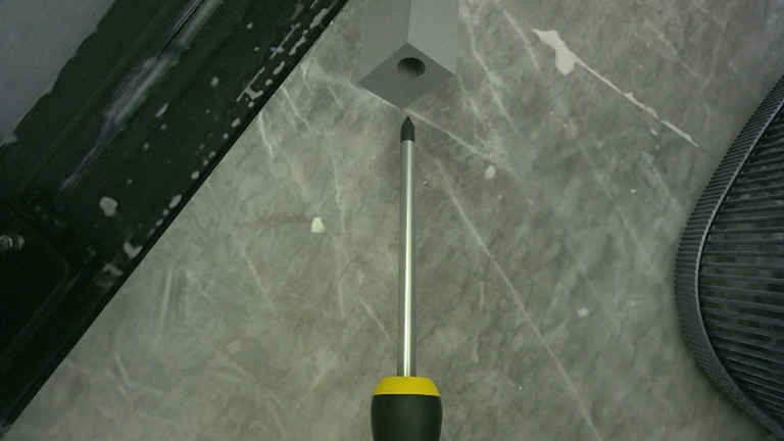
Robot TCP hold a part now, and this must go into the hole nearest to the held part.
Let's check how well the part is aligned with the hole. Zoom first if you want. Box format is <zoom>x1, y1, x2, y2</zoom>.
<zoom>310, 60, 480, 230</zoom>
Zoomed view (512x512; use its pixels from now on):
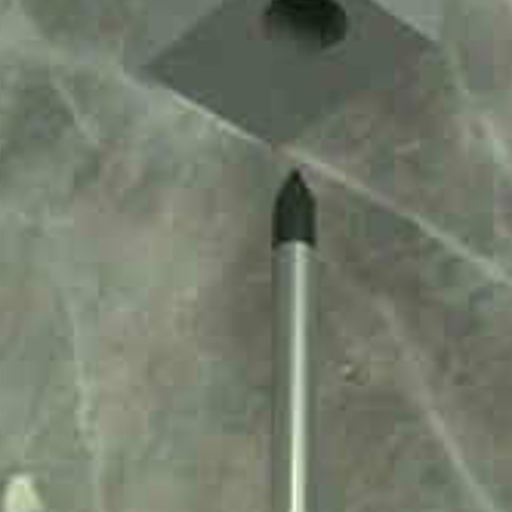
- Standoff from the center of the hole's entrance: 19.2 mm
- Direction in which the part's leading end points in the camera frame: [0.02, -0.90, 0.44]
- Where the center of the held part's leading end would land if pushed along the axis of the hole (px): [305, 56]
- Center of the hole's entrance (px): [304, 23]
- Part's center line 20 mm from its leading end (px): [294, 293]
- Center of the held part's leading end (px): [294, 170]
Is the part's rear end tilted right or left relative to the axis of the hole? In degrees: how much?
4.1° right
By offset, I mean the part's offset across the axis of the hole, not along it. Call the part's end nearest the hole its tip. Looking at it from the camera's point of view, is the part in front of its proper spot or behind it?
behind
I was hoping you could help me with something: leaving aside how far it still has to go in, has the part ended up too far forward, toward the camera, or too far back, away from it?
back
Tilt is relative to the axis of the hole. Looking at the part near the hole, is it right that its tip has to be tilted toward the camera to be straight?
Yes
